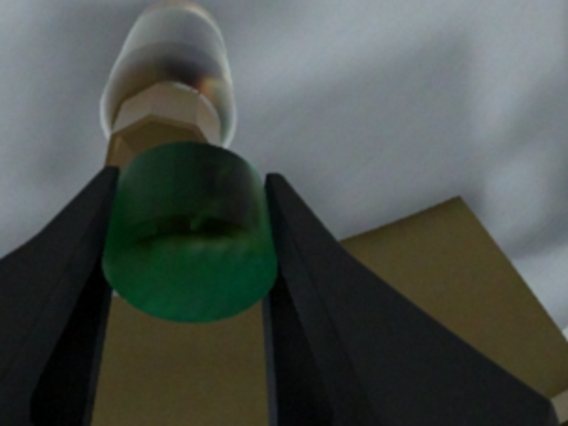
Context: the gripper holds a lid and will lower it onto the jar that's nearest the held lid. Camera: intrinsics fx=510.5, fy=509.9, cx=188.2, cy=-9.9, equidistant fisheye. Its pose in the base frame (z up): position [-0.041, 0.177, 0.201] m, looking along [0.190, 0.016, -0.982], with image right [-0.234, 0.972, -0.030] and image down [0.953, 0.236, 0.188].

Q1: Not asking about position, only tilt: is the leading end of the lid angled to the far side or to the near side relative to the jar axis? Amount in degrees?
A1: near side, 8 degrees
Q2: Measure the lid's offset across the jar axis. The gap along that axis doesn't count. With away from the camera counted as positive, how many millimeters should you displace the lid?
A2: -3.1 mm
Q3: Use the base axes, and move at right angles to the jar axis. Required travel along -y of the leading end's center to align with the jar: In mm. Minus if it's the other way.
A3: 7.5
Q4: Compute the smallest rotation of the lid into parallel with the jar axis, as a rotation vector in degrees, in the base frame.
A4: [2, -8, 0]
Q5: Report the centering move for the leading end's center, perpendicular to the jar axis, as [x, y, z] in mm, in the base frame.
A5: [-2.1, -7.5, 0.0]
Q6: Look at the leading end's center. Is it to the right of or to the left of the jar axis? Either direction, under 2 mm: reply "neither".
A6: right
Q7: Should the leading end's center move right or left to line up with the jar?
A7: left
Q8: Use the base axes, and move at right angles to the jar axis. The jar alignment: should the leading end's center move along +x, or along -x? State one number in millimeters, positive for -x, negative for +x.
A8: 2.1
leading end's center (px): [190, 199]
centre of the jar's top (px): [161, 168]
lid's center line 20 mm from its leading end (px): [187, 269]
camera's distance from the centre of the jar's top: 11.5 cm
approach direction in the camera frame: [0.03, -0.19, 0.98]
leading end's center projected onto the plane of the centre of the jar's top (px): [191, 183]
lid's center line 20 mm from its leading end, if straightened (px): [187, 259]
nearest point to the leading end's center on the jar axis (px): [158, 184]
